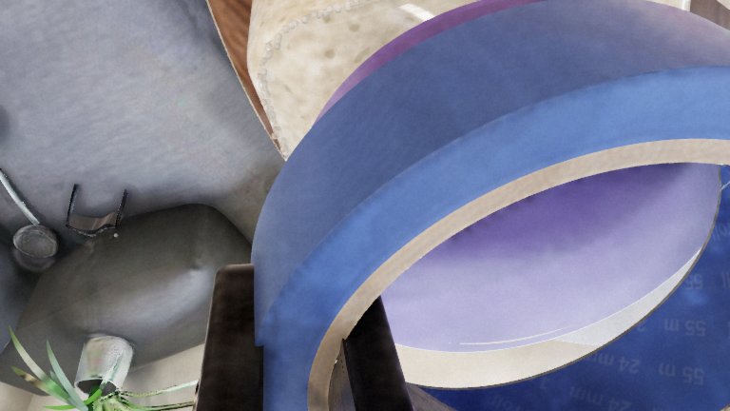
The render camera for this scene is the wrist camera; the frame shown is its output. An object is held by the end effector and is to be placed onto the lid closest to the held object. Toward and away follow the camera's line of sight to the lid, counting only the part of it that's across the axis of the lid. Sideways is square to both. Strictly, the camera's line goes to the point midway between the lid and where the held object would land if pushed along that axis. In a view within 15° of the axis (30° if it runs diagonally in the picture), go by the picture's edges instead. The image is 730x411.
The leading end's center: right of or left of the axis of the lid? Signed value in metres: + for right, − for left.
-0.0014
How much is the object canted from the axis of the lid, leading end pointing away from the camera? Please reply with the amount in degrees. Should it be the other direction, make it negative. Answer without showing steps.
5
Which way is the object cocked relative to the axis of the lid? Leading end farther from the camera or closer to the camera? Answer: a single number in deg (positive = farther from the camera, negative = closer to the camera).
5
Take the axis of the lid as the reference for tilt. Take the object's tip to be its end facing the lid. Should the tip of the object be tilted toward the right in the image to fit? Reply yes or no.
yes
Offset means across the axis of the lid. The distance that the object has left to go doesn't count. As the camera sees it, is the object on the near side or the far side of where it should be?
the near side
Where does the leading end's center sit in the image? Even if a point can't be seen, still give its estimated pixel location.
(518, 265)
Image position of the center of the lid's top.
(516, 240)
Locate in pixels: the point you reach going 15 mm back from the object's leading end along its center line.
(552, 328)
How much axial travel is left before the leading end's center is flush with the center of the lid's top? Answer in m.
0.0120 m
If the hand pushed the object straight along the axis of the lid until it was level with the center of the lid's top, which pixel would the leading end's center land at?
(501, 219)
